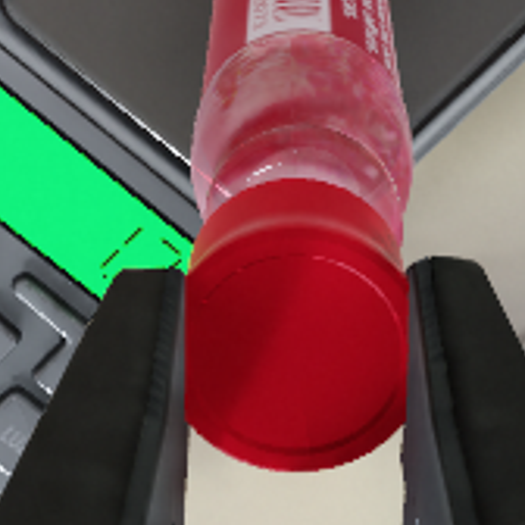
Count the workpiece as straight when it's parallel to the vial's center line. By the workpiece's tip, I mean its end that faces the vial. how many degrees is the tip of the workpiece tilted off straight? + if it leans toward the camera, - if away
-4°
